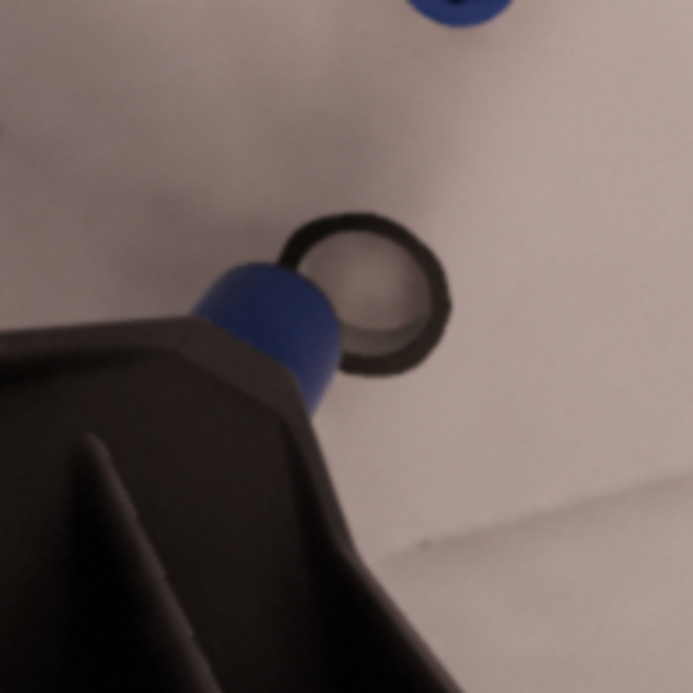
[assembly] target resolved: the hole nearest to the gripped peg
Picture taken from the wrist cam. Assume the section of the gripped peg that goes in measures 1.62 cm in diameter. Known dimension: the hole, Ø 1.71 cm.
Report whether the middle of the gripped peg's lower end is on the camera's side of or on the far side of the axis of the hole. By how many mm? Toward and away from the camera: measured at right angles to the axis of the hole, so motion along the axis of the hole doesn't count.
camera's side, 6 mm
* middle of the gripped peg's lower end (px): (270, 332)
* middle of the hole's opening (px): (362, 296)
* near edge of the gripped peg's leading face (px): (294, 267)
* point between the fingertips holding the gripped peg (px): (172, 420)
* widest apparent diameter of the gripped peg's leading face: 154 px
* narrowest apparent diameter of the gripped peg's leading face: 134 px
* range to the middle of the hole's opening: 21.4 cm
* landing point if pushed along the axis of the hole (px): (315, 228)
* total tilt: 5°
